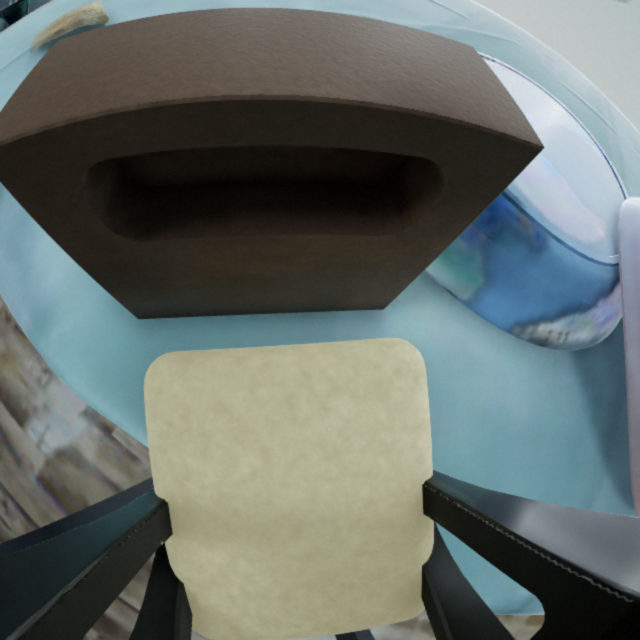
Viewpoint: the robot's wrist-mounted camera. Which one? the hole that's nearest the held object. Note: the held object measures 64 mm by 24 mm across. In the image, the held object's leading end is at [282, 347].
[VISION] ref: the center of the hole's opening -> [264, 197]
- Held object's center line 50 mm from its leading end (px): [301, 547]
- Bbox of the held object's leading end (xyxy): [151, 333, 412, 356]
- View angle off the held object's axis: 84.0 deg
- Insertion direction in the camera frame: [-0.09, -0.96, 0.28]
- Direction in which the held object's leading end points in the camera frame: [-0.08, -0.98, 0.18]
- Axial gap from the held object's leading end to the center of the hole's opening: 21.5 mm
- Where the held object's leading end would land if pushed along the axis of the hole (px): [277, 263]
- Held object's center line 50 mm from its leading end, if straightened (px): [301, 556]
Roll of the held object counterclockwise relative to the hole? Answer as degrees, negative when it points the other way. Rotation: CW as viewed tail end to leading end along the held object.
+3.5
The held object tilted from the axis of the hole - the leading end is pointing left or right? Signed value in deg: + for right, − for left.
-0.2
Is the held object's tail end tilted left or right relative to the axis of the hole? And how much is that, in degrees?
Right, 0.2 deg
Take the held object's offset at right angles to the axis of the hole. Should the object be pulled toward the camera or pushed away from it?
pulled
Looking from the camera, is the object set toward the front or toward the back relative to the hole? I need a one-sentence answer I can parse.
It is set toward the back.
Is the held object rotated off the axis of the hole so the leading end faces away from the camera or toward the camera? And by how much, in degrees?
Toward, 6.0 deg
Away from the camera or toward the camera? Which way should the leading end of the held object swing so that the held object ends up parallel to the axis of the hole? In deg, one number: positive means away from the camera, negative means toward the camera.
+6.0
